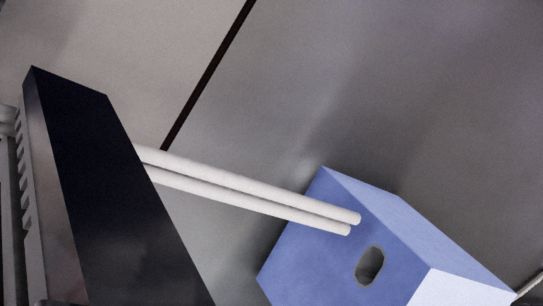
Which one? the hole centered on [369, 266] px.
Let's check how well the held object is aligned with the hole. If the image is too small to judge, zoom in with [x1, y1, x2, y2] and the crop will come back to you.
[250, 106, 450, 306]
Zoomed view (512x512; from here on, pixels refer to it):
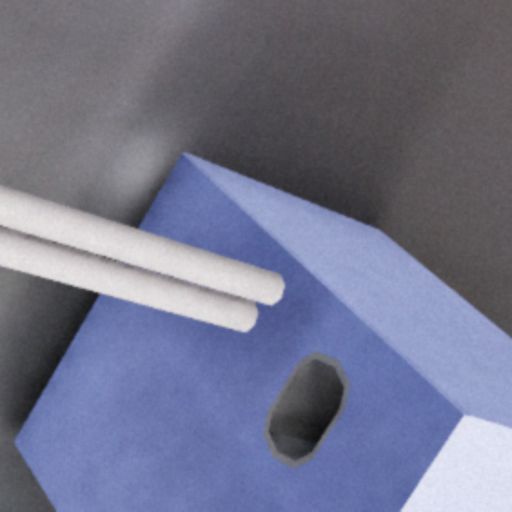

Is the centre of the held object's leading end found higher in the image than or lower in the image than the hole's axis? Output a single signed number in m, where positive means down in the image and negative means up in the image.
-0.008

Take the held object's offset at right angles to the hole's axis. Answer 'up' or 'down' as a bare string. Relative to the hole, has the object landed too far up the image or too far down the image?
up

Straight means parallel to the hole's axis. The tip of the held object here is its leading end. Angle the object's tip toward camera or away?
toward

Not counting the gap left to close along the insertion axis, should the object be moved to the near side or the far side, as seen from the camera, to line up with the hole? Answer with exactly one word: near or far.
near

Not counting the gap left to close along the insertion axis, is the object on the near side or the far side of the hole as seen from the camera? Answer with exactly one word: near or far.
far

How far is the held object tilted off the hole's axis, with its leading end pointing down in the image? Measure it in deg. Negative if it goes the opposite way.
-1

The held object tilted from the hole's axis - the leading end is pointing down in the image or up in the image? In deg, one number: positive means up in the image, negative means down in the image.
1
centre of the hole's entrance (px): (305, 409)
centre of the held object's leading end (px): (262, 303)
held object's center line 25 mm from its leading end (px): (52, 240)
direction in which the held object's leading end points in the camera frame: [0.77, 0.28, 0.58]

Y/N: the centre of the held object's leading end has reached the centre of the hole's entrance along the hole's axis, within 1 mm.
no
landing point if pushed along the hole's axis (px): (315, 321)
